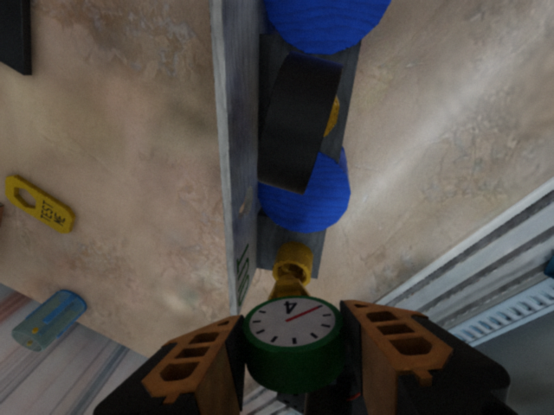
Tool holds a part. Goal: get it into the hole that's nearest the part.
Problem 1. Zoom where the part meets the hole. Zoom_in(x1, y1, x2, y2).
zoom_in(200, 250, 340, 390)
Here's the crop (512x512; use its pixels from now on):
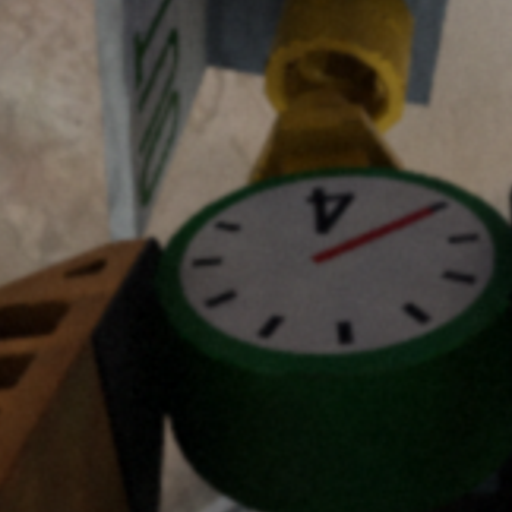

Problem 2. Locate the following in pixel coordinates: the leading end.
(319, 122)

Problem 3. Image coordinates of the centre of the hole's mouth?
(333, 92)

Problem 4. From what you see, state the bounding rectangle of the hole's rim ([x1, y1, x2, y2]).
[281, 51, 386, 131]

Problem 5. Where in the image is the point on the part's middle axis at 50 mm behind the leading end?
(335, 264)

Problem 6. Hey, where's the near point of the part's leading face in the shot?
(324, 87)

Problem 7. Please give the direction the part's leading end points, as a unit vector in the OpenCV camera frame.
[0.00, -0.11, 0.99]

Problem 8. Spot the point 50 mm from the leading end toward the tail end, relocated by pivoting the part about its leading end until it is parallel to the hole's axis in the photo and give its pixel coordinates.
(266, 368)

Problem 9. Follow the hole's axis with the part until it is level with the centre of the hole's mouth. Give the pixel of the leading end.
(326, 93)

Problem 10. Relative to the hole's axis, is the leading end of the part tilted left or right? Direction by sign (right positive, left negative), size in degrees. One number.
-7.7

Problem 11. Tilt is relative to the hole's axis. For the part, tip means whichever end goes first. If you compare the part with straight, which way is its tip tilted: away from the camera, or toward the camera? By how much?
Away from the camera, 25.3 degrees

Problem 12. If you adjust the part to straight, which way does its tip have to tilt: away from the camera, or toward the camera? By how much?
Toward the camera, 25.3 degrees
